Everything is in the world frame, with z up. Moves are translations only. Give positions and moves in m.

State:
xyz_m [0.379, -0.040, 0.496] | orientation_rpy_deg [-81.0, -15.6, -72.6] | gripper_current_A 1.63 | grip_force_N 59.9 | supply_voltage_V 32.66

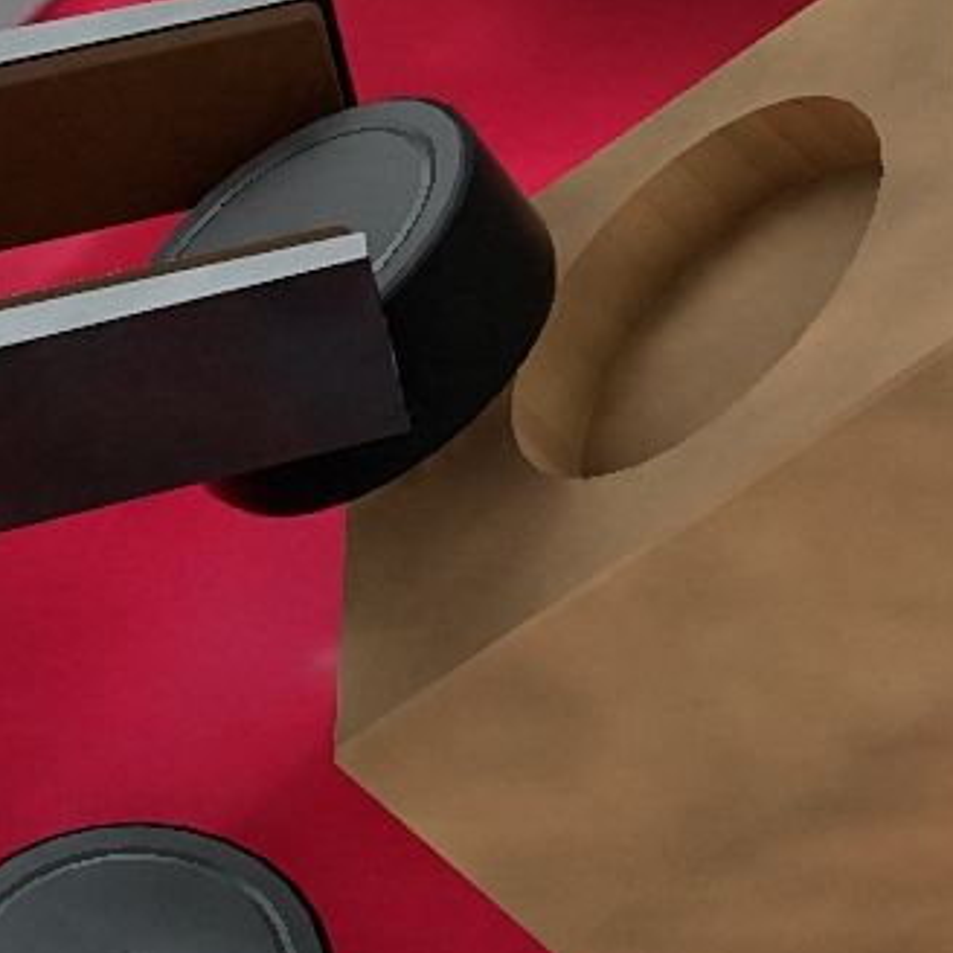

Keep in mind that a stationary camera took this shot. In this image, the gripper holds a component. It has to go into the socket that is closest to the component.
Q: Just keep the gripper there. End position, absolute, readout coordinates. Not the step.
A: [0.379, -0.040, 0.496]
